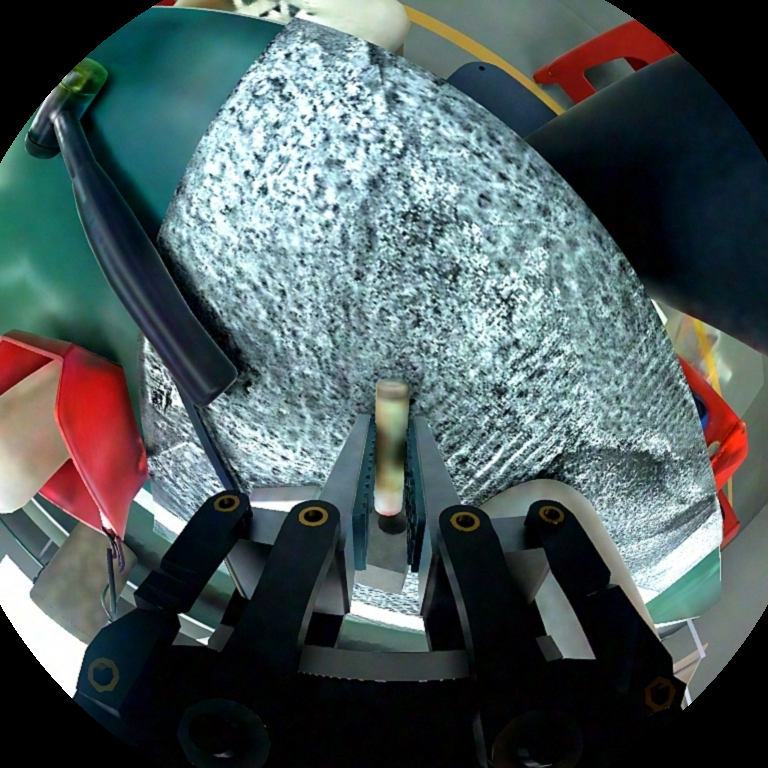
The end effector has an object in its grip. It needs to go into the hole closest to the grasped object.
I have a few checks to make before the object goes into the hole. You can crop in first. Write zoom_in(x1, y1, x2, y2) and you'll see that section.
zoom_in(310, 430, 470, 590)
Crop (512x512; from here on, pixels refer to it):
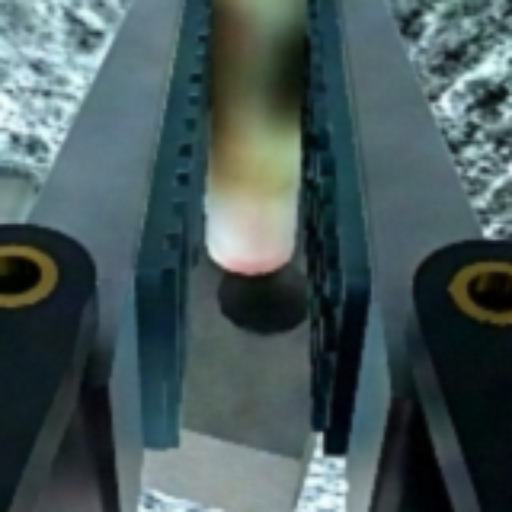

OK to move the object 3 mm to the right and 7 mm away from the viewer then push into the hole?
Not yet. That move goes the wrong way. Swing the object's back end 8° toward the viewer, pivoting on its leading end. Shift the object 3 mm to the right and 7 mm toward the viewer. Then push it straight in.

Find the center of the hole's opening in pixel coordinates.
(266, 295)

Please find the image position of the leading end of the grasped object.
(250, 250)

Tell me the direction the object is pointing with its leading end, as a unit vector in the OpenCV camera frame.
[-0.02, 0.95, 0.32]

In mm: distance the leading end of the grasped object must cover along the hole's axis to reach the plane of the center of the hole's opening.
2 mm

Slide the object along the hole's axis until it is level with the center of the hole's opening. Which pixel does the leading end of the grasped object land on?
(249, 259)
